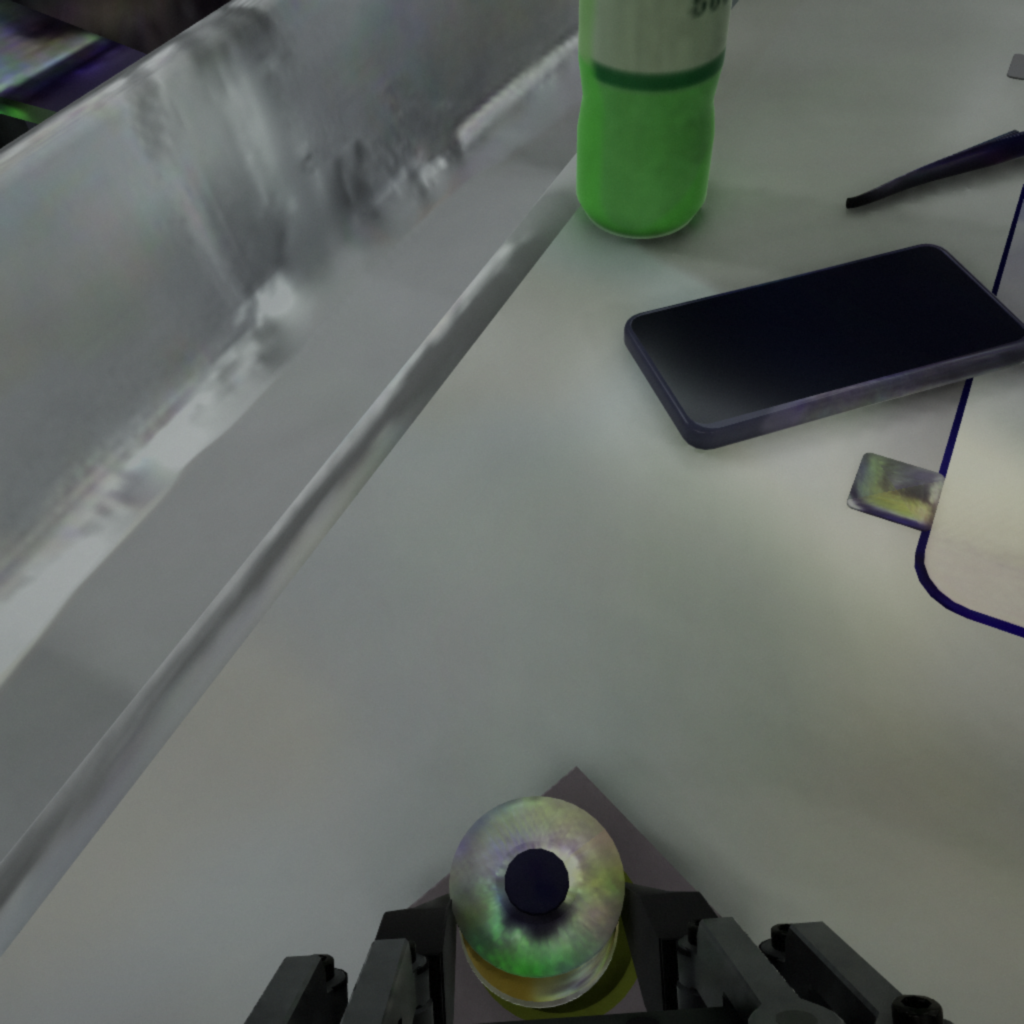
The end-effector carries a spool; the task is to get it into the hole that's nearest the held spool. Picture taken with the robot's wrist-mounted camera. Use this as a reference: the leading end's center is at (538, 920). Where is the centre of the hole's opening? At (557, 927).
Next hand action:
Shift the spool 4.6 mm right and 8.1 mm away from the camera. Then push it straight in.
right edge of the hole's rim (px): (635, 925)
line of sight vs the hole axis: 16.1°
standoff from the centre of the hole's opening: 33.4 mm
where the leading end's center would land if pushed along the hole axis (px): (540, 959)
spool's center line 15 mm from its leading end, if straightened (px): (537, 900)
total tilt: 0.4°
